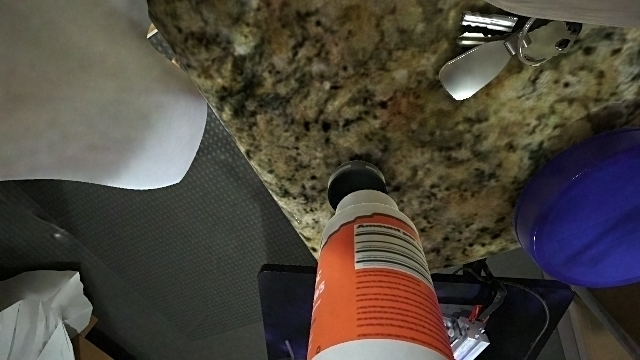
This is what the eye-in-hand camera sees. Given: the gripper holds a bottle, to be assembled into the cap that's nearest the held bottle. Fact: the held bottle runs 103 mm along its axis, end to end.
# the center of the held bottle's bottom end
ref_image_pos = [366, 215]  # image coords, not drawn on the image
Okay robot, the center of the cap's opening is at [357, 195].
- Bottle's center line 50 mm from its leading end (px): [372, 286]
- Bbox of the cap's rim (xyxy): [329, 170, 385, 218]
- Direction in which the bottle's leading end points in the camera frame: [0.08, -0.52, 0.85]
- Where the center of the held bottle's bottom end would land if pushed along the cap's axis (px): [364, 192]

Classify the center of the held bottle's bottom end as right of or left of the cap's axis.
Right

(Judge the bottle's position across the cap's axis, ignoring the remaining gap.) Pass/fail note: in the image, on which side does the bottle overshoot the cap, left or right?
Right

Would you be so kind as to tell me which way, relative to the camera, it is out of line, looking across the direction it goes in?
Toward the camera

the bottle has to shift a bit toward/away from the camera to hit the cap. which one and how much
away, 2 mm

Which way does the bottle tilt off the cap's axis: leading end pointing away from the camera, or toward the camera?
Toward

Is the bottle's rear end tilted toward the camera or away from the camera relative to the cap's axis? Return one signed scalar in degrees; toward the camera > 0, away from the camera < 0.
-3
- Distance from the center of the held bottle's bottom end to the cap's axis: 5 mm
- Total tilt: 3 degrees
